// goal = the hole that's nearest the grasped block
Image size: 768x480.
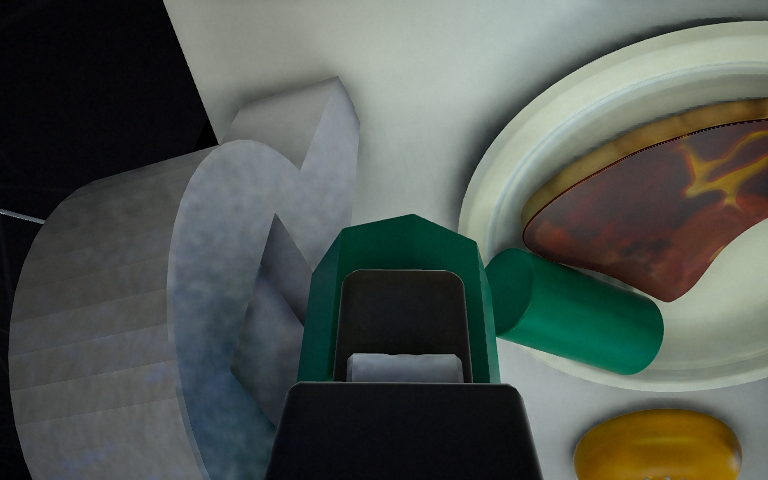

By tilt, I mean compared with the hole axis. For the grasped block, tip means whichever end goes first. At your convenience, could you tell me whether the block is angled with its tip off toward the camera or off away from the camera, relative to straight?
Toward
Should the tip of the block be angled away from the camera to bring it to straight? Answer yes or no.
yes
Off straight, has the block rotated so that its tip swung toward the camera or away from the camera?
Toward the camera
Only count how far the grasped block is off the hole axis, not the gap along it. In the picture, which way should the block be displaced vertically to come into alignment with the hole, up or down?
Up
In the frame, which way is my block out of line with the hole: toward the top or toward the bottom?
bottom
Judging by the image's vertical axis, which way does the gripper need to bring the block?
Up
